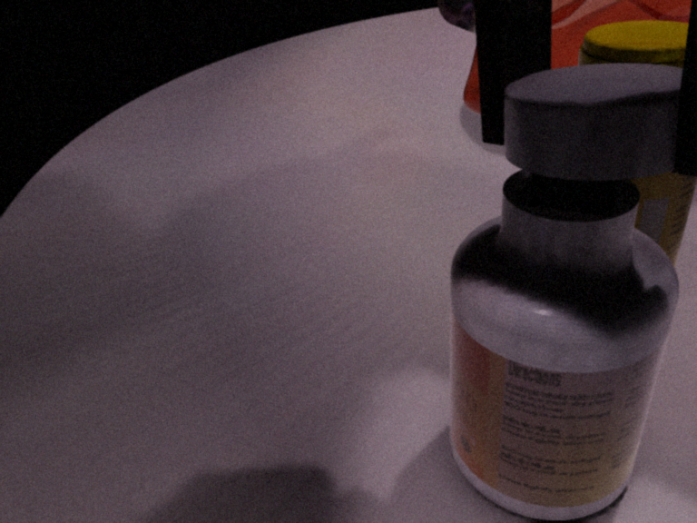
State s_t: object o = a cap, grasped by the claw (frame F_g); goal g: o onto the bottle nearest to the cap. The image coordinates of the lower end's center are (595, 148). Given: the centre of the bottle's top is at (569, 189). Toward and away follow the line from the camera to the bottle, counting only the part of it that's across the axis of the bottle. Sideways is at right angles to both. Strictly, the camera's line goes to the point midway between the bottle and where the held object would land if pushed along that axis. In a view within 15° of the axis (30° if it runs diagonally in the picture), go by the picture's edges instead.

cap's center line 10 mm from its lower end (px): (598, 103)
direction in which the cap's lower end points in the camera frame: [0.12, 0.88, 0.46]
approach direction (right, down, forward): [0.09, 0.83, 0.55]
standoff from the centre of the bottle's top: 11.9 mm
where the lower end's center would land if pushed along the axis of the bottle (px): (588, 196)
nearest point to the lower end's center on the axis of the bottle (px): (575, 143)
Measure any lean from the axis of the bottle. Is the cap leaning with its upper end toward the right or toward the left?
Its upper end is leaning toward the left.
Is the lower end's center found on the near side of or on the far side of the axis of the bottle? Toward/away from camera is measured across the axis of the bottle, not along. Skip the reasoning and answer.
near side
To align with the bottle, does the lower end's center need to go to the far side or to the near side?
far side
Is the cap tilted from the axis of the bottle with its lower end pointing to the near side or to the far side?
near side
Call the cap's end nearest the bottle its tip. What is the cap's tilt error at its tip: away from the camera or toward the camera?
The tip is off by 4° toward the camera.
